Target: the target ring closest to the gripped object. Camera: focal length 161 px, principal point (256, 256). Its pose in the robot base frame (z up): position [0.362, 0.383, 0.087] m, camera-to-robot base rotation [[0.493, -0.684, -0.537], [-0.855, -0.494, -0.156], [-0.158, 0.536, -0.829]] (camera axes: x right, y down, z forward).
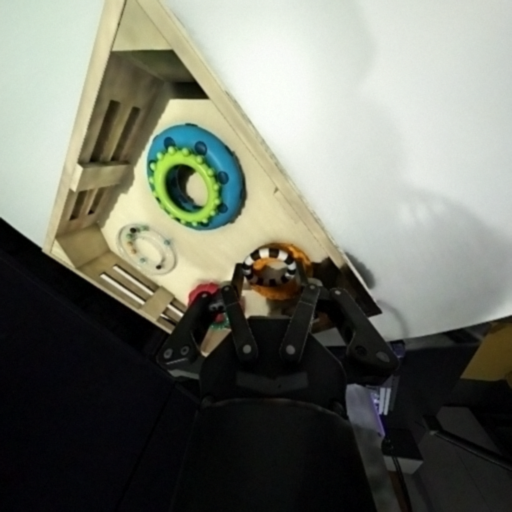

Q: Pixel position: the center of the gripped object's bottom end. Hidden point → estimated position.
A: (268, 266)
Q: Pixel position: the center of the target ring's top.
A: (277, 279)
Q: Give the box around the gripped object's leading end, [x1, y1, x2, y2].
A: [243, 247, 294, 281]
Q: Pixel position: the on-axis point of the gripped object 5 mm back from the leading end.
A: (268, 269)
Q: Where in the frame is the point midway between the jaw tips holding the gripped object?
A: (269, 266)
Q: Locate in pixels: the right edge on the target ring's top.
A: (308, 282)
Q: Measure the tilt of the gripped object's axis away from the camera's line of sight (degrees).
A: 48°
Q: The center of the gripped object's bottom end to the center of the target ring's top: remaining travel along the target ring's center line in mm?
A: 8.1 mm
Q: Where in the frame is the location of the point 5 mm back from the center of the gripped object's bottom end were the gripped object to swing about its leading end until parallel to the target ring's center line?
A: (268, 268)
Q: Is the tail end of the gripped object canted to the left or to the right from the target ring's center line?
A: right
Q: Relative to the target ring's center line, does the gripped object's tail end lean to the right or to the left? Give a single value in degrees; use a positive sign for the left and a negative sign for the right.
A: -7
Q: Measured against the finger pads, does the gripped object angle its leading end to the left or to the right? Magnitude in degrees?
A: Unclear from this view: somewhere between 5° left and 23° right. A closer look or another angle would help.
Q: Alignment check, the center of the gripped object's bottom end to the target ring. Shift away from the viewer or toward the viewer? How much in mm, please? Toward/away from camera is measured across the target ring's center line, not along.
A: away, 24.6 mm
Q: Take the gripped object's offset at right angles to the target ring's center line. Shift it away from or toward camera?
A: Away
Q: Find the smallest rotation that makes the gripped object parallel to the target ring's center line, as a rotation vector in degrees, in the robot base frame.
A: [-11, 7, 0]
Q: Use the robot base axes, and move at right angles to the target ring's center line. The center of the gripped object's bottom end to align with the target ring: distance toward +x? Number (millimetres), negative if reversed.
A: -16.1
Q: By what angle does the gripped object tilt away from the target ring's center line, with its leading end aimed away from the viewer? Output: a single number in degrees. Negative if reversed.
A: -11
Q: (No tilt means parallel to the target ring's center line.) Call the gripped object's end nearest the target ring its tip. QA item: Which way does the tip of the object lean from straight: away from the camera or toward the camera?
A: The tip leans 11° toward the camera.
